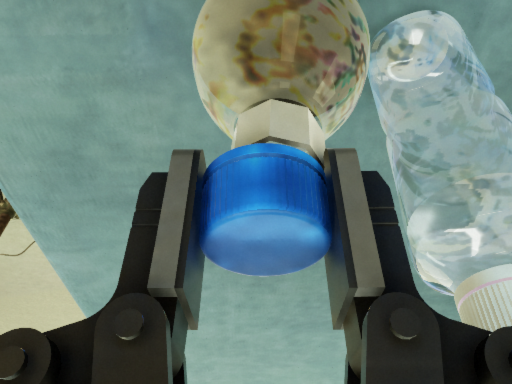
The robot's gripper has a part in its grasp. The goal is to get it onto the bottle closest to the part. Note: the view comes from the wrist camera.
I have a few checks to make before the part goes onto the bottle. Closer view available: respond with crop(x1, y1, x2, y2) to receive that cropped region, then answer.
crop(170, 90, 380, 300)
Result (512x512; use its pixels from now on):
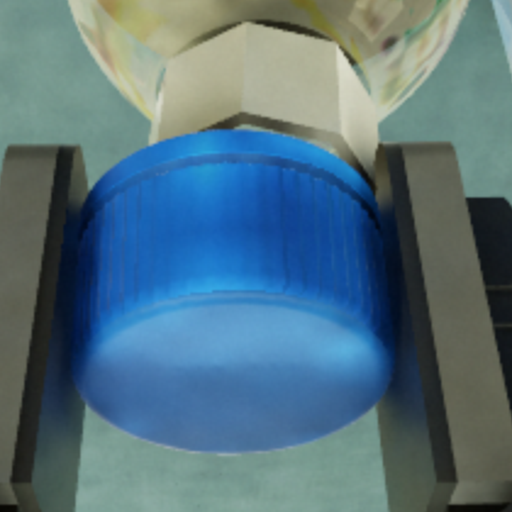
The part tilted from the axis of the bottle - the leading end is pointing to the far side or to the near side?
near side
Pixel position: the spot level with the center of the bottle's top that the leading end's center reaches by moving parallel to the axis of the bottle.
(230, 216)
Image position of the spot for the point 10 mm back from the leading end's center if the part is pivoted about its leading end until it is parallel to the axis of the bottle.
(225, 309)
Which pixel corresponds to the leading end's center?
(229, 233)
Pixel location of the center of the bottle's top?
(258, 208)
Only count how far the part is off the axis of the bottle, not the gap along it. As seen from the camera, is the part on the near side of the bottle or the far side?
far
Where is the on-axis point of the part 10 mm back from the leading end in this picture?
(231, 314)
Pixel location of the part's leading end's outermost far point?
(226, 318)
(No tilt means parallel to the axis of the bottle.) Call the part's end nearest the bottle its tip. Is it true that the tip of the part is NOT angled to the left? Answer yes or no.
no
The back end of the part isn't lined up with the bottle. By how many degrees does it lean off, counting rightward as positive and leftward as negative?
+4°
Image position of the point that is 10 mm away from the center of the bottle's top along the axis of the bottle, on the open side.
(256, 281)
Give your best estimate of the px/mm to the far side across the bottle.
7.0
